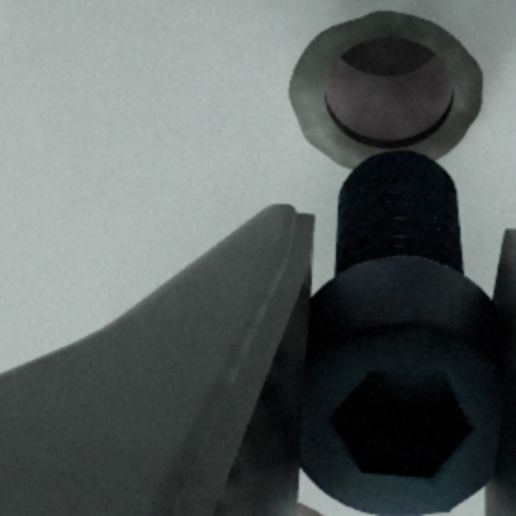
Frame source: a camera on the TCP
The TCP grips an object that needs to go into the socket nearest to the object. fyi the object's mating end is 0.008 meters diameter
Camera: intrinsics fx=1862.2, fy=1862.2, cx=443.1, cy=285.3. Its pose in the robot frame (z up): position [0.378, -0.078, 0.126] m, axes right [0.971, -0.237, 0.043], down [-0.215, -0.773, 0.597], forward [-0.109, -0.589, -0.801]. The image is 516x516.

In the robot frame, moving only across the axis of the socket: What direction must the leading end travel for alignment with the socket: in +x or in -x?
+x

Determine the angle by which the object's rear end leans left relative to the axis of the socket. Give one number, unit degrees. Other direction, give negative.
1

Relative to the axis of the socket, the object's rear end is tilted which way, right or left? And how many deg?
1° left

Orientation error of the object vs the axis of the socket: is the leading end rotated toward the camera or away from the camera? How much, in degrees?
9° away

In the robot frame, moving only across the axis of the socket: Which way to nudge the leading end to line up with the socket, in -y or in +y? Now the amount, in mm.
4 mm +y

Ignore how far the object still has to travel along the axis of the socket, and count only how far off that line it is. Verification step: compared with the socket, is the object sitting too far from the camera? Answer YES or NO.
YES

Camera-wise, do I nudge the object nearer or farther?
nearer

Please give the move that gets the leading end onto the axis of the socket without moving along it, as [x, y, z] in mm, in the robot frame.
[0.7, 4.3, 0.0]

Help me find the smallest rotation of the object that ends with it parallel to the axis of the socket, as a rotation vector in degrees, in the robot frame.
[9, -1, 0]

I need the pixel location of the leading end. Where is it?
[398, 202]

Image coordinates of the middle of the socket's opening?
[389, 94]

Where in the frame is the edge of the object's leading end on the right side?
[458, 200]

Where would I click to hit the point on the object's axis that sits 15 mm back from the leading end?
[399, 308]

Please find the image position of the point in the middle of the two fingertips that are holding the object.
[392, 270]

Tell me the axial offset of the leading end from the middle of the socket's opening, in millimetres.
7

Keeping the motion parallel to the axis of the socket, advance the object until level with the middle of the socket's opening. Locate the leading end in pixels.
[395, 147]
